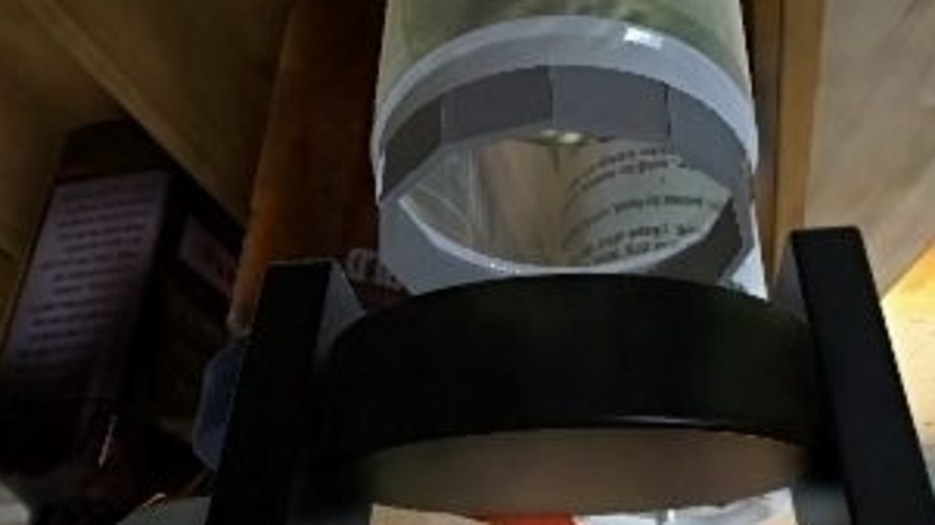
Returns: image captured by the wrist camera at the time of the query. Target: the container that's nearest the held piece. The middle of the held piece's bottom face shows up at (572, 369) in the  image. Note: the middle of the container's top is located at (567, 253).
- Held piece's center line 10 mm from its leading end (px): (575, 460)
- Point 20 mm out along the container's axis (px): (569, 407)
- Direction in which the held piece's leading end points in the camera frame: [-0.04, -0.96, 0.29]
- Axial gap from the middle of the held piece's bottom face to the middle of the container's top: 0.0165 m
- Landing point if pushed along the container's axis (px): (570, 242)
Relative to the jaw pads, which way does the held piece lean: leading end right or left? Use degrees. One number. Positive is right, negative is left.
+1
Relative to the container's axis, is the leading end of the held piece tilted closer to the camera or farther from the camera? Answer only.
Closer
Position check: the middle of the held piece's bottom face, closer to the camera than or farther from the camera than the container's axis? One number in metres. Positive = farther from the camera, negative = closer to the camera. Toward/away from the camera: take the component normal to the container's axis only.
-0.0022
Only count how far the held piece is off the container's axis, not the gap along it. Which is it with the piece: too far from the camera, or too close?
Too close to the camera, 2.2 mm.
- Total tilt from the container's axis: 8 deg
